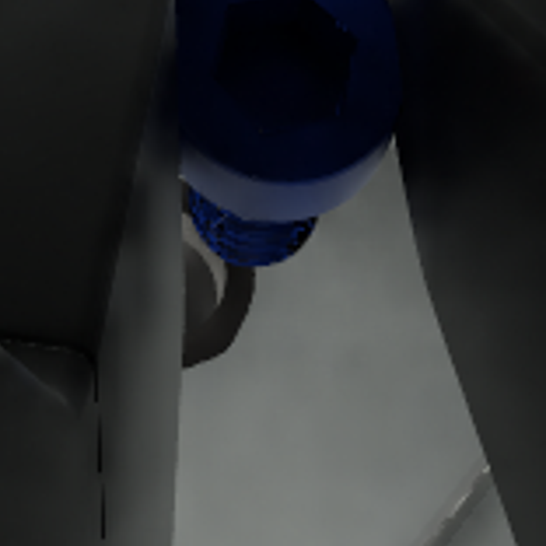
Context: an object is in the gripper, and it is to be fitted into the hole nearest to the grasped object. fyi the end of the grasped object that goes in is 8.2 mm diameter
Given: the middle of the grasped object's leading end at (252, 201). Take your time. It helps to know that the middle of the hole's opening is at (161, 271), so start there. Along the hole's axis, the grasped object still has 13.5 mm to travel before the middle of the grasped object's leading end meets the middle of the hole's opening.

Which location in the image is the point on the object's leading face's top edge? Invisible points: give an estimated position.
(249, 136)

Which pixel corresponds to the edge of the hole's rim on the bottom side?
(163, 338)

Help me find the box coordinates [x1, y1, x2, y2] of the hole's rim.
[97, 206, 226, 337]

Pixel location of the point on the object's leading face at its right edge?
(319, 200)

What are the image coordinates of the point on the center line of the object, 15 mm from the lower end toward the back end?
(267, 133)

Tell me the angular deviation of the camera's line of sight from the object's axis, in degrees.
15 degrees

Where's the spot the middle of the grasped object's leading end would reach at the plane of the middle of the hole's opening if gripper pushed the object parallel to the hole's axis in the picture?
(235, 243)

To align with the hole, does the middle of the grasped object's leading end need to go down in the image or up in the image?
down

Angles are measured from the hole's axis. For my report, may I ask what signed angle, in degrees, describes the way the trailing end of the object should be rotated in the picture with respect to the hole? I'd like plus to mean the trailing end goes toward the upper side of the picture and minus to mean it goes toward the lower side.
-2°
